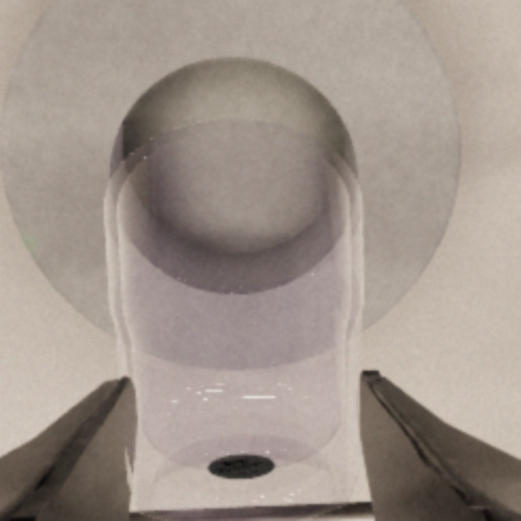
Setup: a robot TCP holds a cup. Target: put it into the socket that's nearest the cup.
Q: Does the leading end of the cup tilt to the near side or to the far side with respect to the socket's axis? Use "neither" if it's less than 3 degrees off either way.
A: near side

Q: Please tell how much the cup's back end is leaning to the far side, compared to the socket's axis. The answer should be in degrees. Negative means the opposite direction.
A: 24.7

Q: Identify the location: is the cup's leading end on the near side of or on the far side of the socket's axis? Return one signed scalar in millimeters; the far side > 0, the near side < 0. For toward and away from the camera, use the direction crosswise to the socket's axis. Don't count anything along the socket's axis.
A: 3.0

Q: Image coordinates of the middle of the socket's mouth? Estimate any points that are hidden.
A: [234, 187]

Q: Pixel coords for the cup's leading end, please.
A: [234, 219]

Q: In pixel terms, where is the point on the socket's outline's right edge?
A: [357, 187]

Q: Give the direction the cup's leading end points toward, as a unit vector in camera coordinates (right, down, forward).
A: [-0.06, -0.86, 0.50]

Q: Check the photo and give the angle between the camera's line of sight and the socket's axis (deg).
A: 21.8 degrees

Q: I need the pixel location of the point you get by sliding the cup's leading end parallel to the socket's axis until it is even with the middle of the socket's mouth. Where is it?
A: [234, 198]

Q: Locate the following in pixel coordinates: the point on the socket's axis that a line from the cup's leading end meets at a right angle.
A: [235, 208]

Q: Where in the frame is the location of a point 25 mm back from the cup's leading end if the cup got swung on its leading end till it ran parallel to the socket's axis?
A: [235, 266]
